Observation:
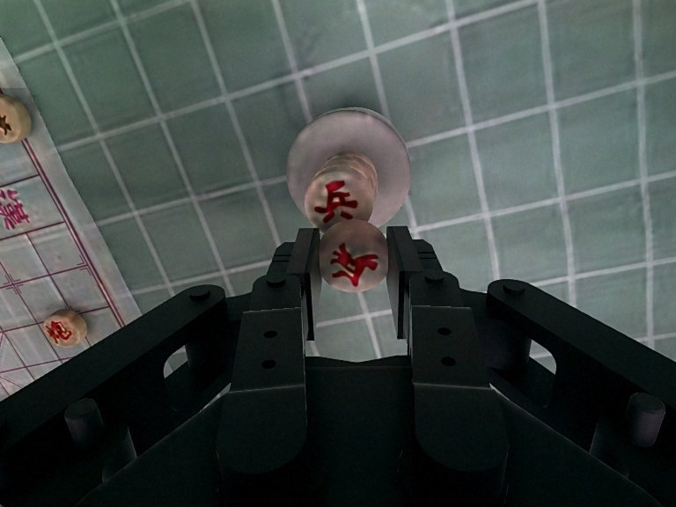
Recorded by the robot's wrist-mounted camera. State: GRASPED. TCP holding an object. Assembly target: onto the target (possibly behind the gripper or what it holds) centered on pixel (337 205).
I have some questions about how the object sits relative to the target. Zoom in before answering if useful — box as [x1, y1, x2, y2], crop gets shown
[250, 110, 500, 360]
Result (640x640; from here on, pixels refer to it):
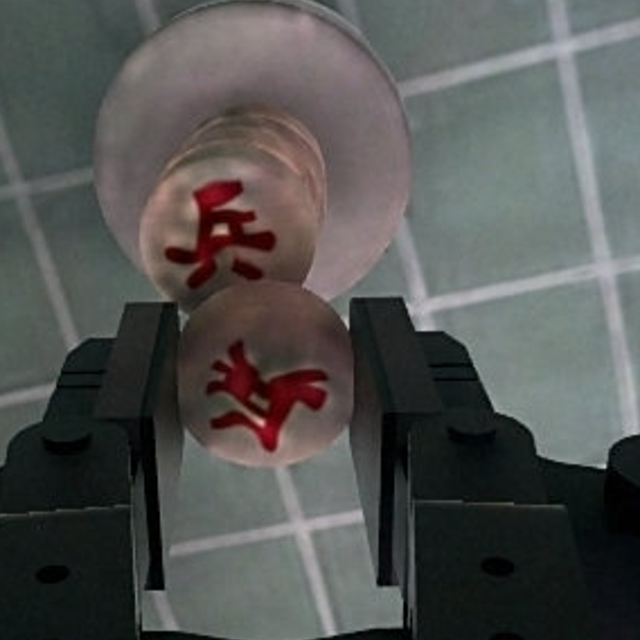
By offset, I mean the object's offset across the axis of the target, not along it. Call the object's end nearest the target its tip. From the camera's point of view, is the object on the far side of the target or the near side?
The far side
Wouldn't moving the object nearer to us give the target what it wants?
Yes
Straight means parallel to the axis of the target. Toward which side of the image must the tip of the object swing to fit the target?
Right
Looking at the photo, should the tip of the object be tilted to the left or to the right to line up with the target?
To the right.
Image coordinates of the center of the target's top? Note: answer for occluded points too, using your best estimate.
(224, 244)
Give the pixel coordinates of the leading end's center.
(264, 357)
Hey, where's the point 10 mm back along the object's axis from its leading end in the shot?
(265, 393)
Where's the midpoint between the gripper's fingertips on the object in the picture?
(265, 386)
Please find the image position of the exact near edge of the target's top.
(248, 160)
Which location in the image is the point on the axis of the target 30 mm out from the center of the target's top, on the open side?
(195, 319)
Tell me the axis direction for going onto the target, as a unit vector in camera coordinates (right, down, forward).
[0.11, -0.39, 0.92]
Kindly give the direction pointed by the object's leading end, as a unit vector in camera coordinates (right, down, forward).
[0.02, -0.49, 0.87]
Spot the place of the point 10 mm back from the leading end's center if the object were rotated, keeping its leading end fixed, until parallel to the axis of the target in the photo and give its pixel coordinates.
(258, 386)
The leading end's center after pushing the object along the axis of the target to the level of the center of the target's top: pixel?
(267, 343)
